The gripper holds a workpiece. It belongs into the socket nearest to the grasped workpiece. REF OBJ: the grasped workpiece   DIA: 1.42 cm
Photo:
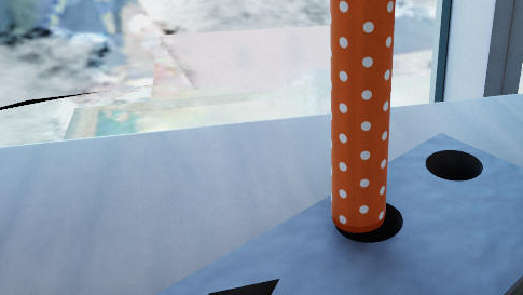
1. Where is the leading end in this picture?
x=358, y=218
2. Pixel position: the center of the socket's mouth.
x=369, y=220
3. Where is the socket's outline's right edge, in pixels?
x=403, y=220
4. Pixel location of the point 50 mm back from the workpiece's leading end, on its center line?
x=362, y=32
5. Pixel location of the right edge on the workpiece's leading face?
x=384, y=218
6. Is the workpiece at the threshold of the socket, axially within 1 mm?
yes
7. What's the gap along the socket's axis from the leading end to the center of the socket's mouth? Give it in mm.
1 mm
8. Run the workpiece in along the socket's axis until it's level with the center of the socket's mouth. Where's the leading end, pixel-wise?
x=358, y=221
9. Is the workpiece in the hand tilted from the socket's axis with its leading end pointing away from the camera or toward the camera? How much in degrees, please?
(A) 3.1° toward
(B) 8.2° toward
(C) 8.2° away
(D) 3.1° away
A
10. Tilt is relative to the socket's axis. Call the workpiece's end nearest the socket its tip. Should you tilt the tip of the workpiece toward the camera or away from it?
away
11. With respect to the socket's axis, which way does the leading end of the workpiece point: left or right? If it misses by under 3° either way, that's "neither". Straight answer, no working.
neither
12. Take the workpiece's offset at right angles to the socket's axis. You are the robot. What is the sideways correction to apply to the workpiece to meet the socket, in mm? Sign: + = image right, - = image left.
+3 mm
